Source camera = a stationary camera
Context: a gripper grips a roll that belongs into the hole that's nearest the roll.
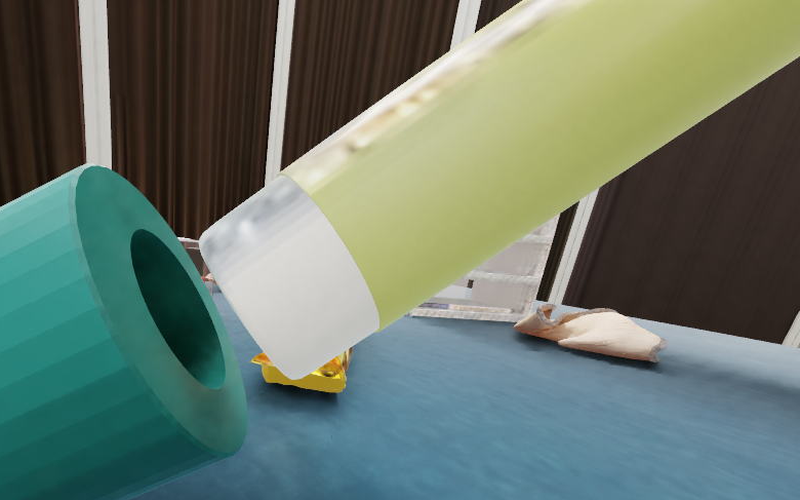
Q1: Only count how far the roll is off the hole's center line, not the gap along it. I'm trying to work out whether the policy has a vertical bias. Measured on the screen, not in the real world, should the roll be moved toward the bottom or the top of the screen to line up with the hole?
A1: Top

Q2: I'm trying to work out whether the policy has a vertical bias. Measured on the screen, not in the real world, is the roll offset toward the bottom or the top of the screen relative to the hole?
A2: Bottom

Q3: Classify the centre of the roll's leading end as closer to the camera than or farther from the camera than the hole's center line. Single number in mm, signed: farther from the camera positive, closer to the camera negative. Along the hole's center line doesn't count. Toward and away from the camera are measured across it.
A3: -5.3

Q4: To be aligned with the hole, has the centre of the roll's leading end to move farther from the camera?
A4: yes

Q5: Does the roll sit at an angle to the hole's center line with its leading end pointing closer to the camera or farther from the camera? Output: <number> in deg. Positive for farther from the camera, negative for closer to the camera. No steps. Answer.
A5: -2

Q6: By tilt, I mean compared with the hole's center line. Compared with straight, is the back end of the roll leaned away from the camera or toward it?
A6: Away from the camera

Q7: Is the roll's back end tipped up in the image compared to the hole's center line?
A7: yes

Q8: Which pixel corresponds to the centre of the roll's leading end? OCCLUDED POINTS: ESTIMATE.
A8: (246, 311)

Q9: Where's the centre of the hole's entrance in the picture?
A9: (185, 310)

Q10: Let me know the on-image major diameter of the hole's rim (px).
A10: 178 px

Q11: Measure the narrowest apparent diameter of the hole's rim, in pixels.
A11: 53 px

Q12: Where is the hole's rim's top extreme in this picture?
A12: (146, 230)

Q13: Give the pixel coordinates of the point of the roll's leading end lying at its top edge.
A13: (197, 240)

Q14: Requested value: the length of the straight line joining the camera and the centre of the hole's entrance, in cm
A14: 7.9 cm

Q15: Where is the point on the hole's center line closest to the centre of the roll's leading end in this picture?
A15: (237, 286)

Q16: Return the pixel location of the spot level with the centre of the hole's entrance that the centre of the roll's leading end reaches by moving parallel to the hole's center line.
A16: (190, 337)

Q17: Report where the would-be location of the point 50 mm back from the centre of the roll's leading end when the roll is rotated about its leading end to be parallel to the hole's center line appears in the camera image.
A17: (473, 207)
